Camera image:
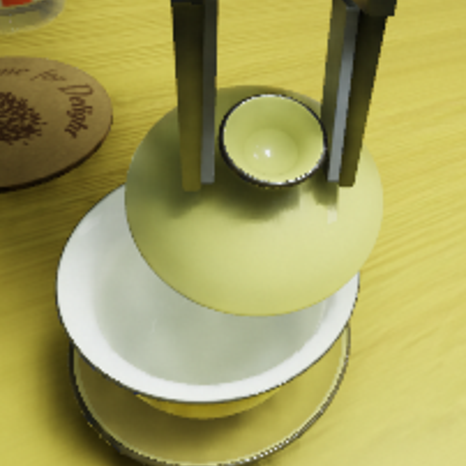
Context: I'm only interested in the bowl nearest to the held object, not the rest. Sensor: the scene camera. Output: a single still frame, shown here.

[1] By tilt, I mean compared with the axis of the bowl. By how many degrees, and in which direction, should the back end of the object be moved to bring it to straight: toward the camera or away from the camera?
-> 16.6°, away from the camera
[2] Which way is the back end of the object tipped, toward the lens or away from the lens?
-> Toward the lens
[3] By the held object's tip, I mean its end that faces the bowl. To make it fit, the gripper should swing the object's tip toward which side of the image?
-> Right
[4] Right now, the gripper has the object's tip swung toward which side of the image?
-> Left
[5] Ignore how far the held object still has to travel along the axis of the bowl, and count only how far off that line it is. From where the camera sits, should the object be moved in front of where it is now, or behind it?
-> in front
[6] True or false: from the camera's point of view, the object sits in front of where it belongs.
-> False
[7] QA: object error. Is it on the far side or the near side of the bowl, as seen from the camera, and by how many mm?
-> Far side, 7.1 mm
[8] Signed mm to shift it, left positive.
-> 11.5 mm
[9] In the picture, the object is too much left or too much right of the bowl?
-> Too much right
